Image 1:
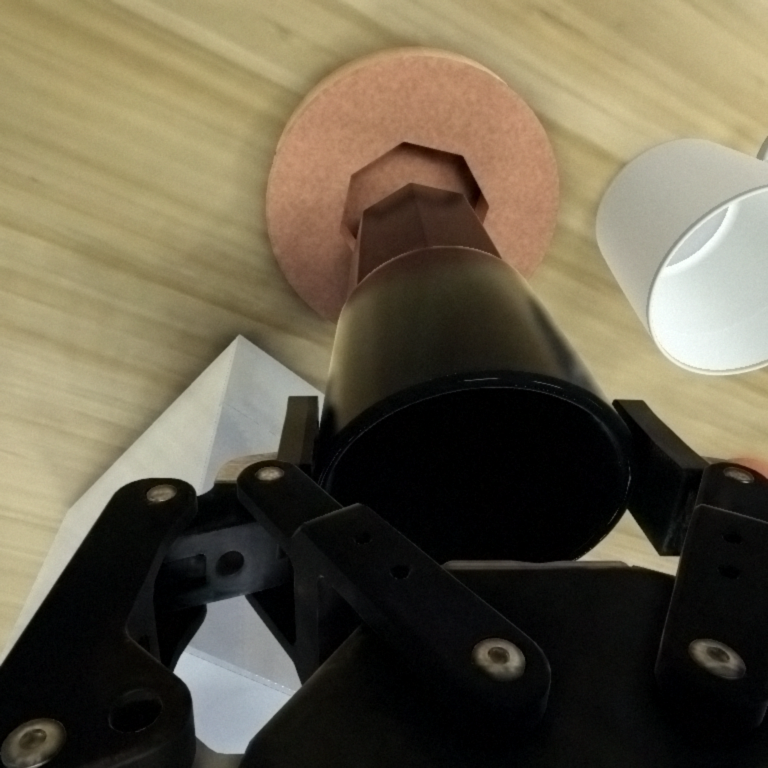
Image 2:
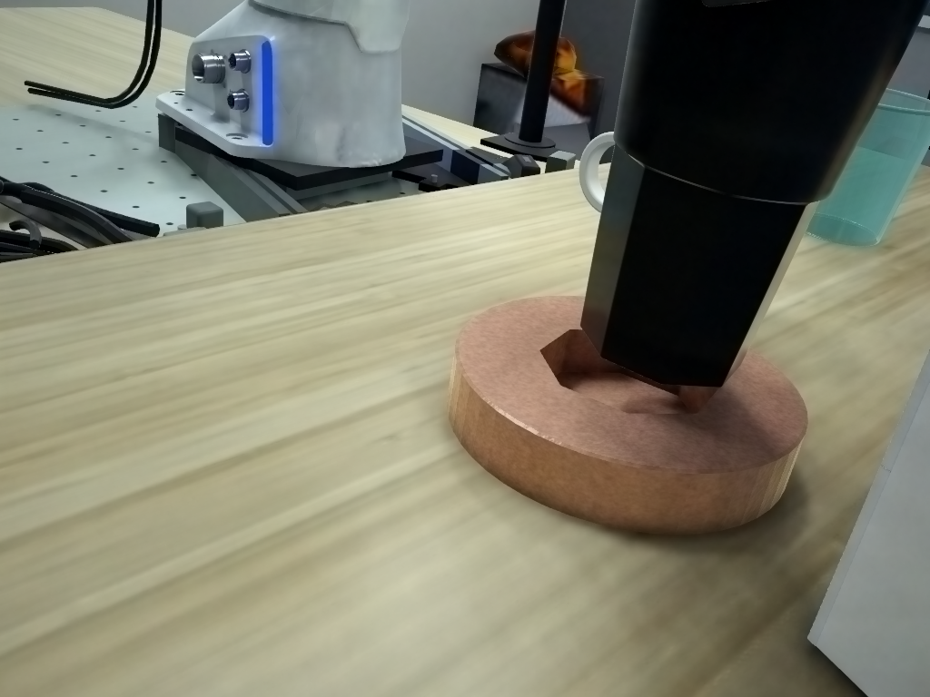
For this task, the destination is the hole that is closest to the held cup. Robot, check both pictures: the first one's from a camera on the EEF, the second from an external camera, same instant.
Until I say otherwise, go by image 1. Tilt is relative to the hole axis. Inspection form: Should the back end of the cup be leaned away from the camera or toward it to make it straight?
The back end should be leaned 3° toward the camera.

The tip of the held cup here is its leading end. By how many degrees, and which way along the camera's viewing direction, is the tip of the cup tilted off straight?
3° toward the camera

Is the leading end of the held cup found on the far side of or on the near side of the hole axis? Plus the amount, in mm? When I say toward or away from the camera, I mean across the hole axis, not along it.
Far side, 8 mm

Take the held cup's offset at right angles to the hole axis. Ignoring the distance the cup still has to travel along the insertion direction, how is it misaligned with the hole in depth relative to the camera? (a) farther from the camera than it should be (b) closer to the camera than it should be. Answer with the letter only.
a

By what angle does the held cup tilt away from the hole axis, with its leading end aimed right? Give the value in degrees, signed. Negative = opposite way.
1

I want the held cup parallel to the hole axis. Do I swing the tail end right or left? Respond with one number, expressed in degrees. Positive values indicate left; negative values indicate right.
-1
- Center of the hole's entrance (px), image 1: (413, 219)
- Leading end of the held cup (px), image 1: (418, 247)
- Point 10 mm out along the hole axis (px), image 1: (416, 228)
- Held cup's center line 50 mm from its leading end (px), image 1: (433, 316)
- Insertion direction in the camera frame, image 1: [-0.06, -0.59, 0.81]
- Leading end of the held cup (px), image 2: (659, 346)
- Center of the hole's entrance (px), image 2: (629, 368)
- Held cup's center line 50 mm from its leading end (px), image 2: (706, 203)
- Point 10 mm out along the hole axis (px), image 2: (635, 342)
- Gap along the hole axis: 10 mm
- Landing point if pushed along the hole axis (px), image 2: (652, 373)
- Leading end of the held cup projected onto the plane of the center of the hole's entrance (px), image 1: (416, 237)
